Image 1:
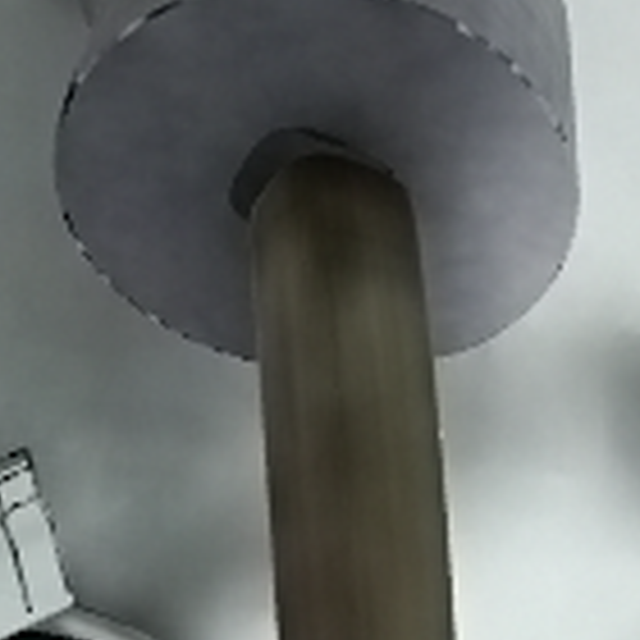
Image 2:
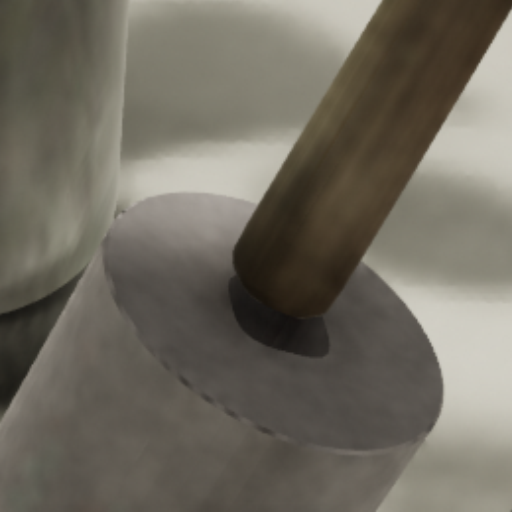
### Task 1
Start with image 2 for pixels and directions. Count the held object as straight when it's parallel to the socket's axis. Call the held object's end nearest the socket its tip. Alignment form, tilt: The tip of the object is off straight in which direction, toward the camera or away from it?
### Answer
The tip is off straight by 11.4° toward the camera.

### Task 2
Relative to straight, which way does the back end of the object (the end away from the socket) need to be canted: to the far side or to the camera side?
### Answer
Camera side

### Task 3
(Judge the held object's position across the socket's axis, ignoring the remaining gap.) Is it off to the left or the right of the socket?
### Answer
left

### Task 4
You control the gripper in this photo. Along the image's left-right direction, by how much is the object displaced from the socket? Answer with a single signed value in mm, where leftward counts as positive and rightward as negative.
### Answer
+3.1 mm
